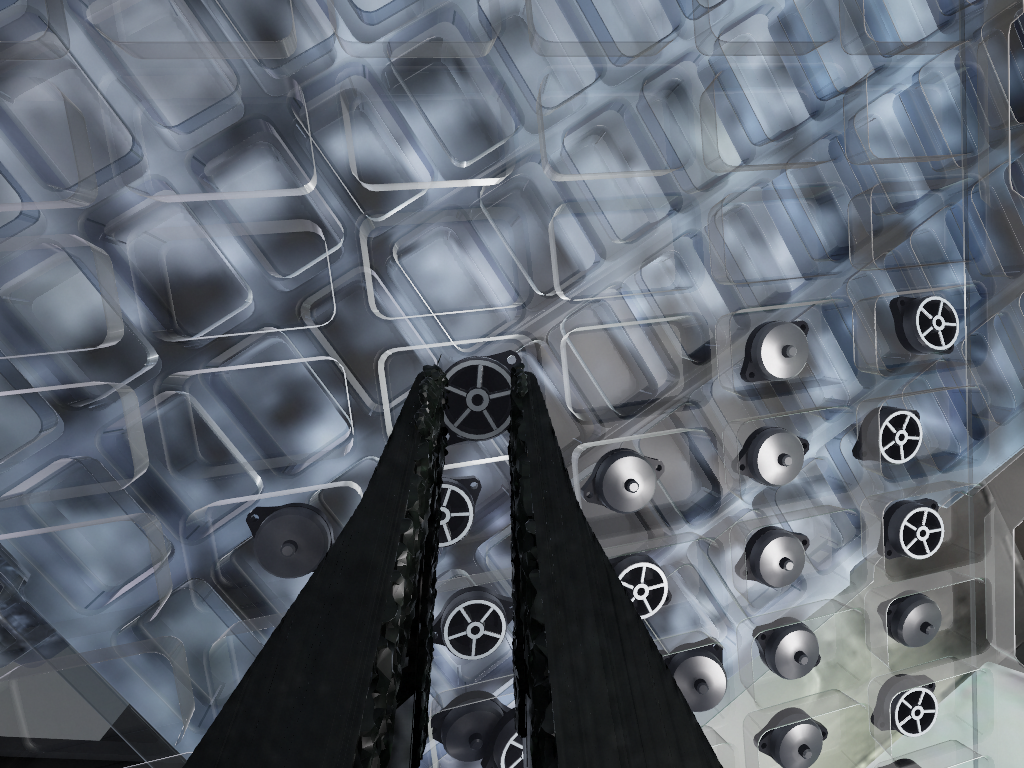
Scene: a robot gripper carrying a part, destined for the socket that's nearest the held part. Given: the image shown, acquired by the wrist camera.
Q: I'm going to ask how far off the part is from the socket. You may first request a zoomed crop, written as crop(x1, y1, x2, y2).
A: crop(310, 240, 610, 540)
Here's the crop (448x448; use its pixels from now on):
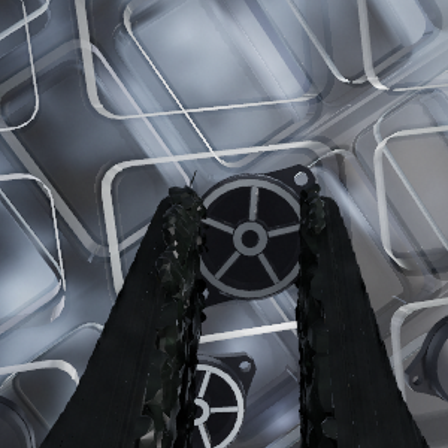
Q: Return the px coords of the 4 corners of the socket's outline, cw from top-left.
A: (94, 163), (337, 135), (353, 282), (116, 317)
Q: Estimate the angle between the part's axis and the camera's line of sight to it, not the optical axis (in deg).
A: 5.4°
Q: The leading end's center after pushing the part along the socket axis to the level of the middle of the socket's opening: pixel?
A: (241, 226)
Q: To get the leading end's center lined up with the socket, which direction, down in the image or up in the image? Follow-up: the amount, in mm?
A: Up, 0.2 mm
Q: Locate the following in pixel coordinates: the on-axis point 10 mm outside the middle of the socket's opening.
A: (235, 230)
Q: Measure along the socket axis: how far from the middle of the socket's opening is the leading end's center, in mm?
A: Can't tell exactly from nearly end-on: probably 7 to 21 mm. A look from the side would settle it.
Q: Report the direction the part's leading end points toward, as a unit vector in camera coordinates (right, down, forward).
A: [-0.03, -0.06, 1.00]
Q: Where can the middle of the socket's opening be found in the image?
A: (229, 225)
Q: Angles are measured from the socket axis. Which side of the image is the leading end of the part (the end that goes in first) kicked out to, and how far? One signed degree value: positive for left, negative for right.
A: -9.1°
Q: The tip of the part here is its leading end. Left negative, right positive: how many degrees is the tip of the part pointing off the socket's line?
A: 9.1°
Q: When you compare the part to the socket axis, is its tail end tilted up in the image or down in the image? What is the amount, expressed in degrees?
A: Up, 0.9°
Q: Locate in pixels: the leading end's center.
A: (251, 234)
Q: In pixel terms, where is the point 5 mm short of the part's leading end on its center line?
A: (250, 237)
